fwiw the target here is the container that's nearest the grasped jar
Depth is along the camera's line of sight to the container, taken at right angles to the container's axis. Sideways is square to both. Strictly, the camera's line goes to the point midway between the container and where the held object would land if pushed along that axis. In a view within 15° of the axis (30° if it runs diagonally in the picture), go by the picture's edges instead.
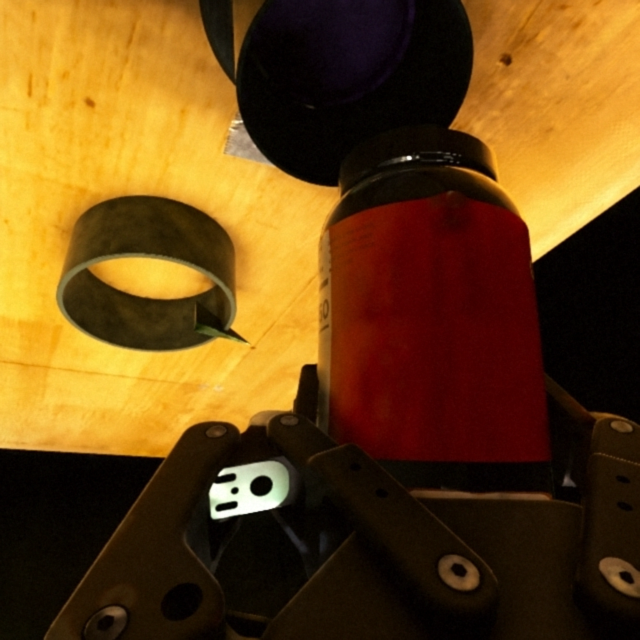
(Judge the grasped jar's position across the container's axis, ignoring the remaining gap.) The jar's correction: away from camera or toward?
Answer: Toward the camera.

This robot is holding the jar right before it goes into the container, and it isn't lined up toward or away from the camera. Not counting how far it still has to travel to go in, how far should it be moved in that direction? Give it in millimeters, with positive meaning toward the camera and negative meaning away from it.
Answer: +30.4 mm

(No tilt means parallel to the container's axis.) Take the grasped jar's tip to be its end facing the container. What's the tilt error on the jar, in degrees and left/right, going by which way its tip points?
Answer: 14° right

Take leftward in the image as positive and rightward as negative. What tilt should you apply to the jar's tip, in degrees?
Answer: 14°

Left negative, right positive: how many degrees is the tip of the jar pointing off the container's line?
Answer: 14°

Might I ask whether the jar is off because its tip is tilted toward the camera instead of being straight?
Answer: Yes

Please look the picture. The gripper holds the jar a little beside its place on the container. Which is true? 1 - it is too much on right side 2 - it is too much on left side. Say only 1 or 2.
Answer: 1
